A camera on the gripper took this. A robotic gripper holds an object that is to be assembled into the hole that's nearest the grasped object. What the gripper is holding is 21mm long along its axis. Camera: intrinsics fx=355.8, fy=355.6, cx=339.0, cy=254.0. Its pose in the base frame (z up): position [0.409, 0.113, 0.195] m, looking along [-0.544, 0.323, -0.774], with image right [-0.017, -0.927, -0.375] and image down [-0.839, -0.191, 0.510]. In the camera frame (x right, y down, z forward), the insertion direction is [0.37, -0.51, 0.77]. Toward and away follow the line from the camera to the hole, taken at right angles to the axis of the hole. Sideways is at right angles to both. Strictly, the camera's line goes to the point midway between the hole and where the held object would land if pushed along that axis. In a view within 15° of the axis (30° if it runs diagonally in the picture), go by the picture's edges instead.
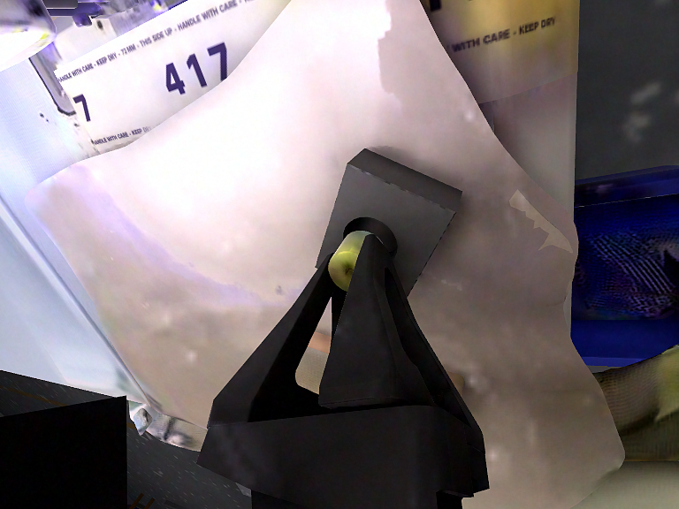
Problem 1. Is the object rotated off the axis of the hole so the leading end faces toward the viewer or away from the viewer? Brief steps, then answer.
Leading end at x=363, y=250
20 mm back along its center line: x=350, y=271
If it were straight, that would be at x=347, y=275
The difference has a component of 4.1 px toward the viewer
At about 1.86 px/mm, that's 4.1 / 1.86 = 2.2 mm
Its tail end leans asin(2.2 / 20) = 6° that way, so its leading end points away from the viewer
Answer: Away
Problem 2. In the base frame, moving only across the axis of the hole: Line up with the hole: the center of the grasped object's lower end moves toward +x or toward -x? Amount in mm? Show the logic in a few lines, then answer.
Move to the right ≈ 0.3 mm, along [-0.44, -0.90, 0.00]
Move away from the viewer ≈ -1.6 mm, along [-0.90, 0.44, 0.00]
x: 0.3 × -0.44 + -1.6 × -0.9 = 1.3 mm
Answer: +x, 1.3 mm
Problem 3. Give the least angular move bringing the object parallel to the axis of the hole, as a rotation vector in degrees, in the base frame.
[-4, -5, 0]
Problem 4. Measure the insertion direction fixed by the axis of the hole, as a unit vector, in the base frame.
[0.00, 0.00, -1.00]
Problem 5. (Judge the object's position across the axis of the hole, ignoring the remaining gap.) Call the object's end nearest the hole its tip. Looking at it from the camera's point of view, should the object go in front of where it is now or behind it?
front
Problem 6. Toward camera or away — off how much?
1.6 mm away from the camera.
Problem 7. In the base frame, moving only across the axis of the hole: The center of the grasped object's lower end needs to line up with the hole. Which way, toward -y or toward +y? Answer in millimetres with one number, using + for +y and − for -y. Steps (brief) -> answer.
Move to the right ≈ 0.3 mm, along [-0.44, -0.90, 0.00]
Move away from the viewer ≈ -1.6 mm, along [-0.90, 0.44, 0.00]
y: 0.3 × -0.9 + -1.6 × 0.44 = -1.0 mm
Answer: -1.0
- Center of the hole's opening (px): x=369, y=242
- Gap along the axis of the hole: 5.5 mm
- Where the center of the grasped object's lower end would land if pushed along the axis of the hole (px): x=367, y=244
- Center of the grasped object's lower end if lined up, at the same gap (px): x=365, y=248
